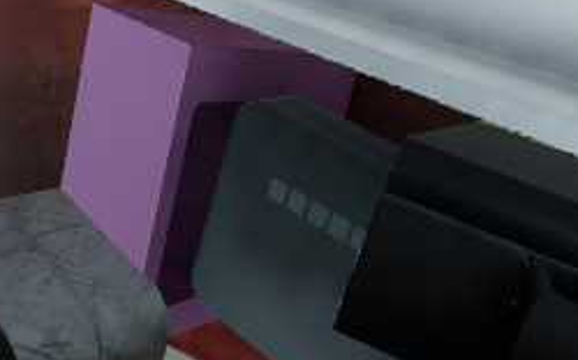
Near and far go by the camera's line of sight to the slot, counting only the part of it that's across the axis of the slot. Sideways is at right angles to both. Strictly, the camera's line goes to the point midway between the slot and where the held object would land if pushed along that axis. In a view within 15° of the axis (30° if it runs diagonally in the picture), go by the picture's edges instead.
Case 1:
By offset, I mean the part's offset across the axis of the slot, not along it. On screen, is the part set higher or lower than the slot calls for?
higher

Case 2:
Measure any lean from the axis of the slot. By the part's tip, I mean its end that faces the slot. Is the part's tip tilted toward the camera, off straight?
Yes.

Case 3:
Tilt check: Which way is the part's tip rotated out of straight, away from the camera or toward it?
The tip is rotated 9° toward the camera.

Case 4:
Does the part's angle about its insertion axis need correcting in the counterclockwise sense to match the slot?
No.
